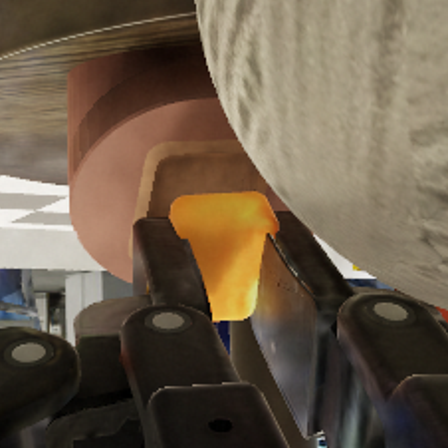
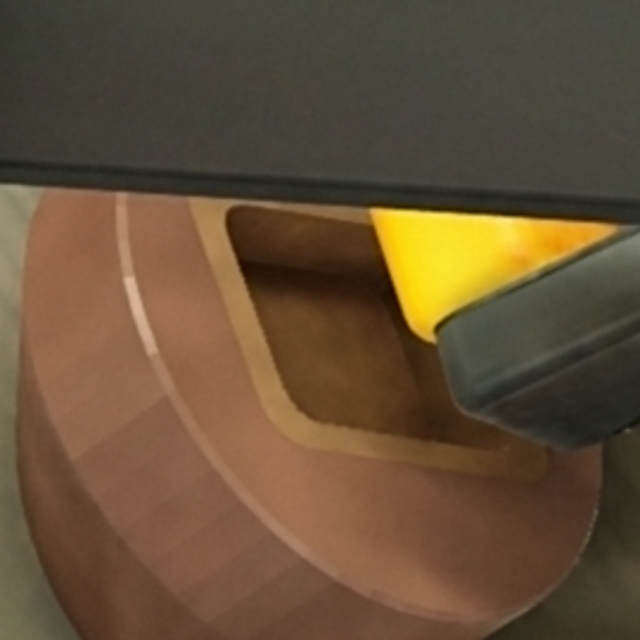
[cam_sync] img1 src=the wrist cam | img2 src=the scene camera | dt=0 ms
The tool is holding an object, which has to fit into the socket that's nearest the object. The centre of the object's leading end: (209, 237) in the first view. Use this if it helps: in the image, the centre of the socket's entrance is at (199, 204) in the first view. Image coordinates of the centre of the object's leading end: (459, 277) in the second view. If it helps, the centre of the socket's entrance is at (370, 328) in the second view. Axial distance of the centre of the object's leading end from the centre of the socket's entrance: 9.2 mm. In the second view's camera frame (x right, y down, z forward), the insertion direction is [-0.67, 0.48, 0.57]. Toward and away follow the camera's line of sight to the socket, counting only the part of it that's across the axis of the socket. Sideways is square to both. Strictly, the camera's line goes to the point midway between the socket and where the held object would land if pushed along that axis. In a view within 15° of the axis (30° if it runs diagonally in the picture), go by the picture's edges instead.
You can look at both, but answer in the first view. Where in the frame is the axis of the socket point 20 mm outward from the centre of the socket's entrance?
(213, 284)
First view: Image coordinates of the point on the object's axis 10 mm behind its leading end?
(219, 273)
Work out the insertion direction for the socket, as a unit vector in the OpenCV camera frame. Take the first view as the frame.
[-0.02, -0.69, 0.73]
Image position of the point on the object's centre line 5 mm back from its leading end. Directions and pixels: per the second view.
(509, 248)
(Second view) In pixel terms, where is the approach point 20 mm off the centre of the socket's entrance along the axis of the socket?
(551, 202)
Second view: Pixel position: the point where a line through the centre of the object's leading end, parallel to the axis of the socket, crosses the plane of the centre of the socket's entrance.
(377, 334)
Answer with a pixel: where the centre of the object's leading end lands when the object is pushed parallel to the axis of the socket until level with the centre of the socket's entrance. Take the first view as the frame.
(202, 202)
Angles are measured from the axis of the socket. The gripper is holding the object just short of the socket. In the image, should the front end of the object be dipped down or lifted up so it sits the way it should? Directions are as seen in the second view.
down
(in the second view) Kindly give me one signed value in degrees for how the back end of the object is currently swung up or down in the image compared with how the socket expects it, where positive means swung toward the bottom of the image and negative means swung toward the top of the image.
+4°
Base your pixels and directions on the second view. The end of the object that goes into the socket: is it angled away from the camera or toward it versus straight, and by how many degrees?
Toward the camera, 5°
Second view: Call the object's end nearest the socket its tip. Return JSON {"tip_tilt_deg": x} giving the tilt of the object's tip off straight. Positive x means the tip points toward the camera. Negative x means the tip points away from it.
{"tip_tilt_deg": 5}
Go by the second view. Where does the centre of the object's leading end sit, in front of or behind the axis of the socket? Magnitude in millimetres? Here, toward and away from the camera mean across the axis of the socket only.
0.2 mm behind
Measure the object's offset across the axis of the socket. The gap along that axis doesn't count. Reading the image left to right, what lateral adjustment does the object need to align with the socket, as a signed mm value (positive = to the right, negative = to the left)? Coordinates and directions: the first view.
-0.6 mm
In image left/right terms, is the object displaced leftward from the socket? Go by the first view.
No
